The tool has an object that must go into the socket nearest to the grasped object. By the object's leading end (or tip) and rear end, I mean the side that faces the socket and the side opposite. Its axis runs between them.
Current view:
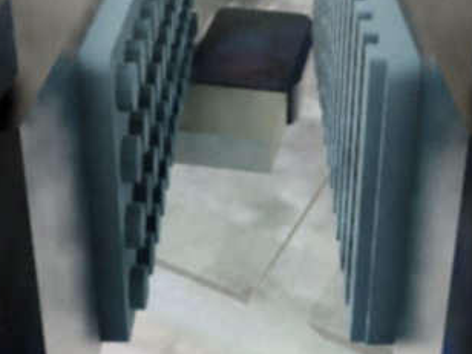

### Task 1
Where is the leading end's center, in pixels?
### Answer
(244, 109)

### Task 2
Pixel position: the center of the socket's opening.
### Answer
(246, 176)

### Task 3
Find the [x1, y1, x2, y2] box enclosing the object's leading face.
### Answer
[169, 51, 314, 184]

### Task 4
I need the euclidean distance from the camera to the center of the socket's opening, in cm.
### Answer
12.4 cm

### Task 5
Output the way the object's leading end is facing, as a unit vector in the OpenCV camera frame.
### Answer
[-0.01, 0.84, 0.54]

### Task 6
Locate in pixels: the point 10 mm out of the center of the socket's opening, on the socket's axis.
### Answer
(243, 123)

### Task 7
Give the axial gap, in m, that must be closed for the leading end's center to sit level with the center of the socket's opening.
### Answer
0.0139 m

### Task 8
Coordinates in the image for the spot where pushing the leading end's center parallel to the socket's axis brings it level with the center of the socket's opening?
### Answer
(248, 185)

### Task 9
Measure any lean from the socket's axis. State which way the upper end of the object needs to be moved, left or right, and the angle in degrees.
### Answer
Left, 2 degrees

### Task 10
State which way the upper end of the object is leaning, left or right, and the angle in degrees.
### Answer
Right, 2 degrees

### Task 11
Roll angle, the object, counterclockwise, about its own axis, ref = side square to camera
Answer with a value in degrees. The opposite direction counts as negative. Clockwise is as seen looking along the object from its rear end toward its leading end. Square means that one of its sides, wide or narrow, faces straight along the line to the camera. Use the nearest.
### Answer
-12

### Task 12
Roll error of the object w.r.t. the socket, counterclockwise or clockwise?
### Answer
Counterclockwise

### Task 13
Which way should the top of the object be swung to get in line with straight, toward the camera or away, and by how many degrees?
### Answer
Toward the camera, 10°

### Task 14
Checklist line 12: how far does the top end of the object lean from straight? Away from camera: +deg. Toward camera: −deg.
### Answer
10°

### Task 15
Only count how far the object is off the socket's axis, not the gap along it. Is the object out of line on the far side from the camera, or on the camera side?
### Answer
On the camera side, 1.7 mm.

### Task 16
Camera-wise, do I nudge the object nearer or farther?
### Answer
farther
